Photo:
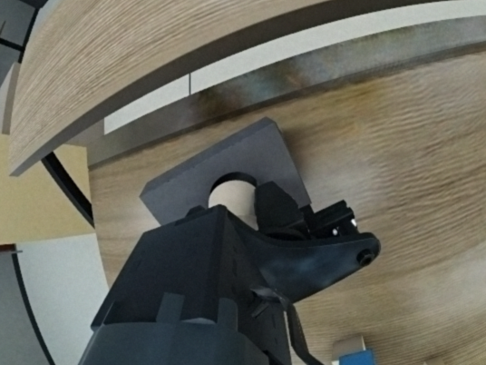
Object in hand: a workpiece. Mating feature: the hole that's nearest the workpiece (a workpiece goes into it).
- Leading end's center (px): [234, 202]
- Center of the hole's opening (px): [235, 195]
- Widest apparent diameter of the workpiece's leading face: 52 px
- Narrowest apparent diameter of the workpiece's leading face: 41 px
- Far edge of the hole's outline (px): [241, 216]
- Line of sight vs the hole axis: 28°
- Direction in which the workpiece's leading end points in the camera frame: [-0.05, -0.39, 0.92]
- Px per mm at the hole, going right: 1.6
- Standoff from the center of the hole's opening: 12 mm
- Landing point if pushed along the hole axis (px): [232, 193]
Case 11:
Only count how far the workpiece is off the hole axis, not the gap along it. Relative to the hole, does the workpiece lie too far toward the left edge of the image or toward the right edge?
It lies too far toward the left edge.
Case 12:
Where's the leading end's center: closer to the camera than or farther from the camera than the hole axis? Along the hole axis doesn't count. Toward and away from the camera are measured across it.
Closer
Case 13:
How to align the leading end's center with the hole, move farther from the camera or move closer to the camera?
Farther
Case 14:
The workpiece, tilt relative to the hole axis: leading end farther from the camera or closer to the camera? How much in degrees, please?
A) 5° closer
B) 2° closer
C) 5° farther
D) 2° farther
A
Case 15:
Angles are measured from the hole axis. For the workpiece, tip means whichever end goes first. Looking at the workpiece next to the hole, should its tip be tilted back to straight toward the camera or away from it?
Its tip should be tilted back away from the camera.
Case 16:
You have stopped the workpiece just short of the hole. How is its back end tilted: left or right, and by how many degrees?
Left, 6°
